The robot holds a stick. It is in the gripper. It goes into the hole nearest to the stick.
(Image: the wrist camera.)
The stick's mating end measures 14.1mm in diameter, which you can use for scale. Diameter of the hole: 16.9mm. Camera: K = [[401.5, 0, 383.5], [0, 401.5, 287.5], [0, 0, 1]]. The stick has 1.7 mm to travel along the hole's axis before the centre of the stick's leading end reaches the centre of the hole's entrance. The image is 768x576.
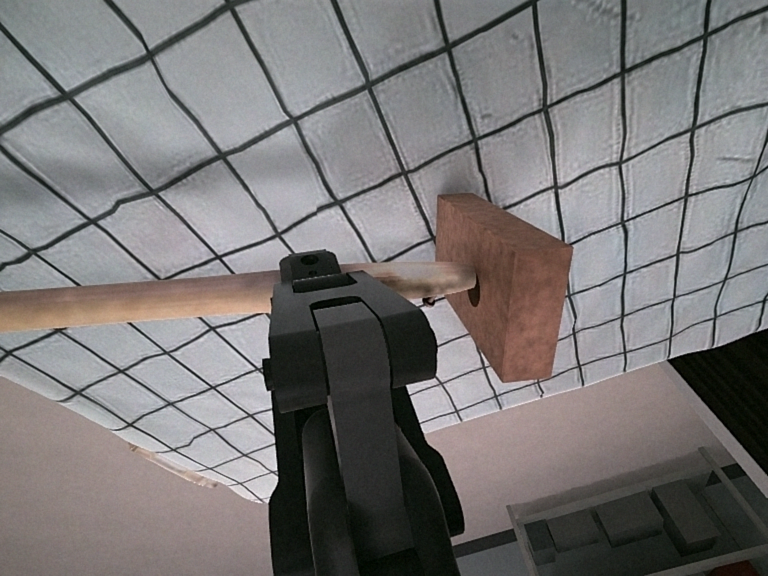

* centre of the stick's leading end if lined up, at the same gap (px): [469, 288]
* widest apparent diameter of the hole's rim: 38 px
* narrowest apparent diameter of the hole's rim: 13 px
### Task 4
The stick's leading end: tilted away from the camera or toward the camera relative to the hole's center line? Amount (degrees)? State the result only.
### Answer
0°
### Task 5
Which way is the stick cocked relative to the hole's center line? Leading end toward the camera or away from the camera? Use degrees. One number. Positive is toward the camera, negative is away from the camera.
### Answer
0
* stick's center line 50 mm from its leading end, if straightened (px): [356, 284]
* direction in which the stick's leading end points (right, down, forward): [0.99, -0.08, 0.11]
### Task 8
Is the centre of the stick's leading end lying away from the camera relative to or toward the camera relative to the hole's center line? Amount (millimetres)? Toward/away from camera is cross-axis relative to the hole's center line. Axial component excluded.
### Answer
toward, 4.8 mm
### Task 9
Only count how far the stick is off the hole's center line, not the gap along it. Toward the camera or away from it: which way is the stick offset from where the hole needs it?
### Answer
Toward
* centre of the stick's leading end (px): [472, 275]
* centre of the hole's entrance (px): [473, 288]
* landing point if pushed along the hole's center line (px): [476, 275]
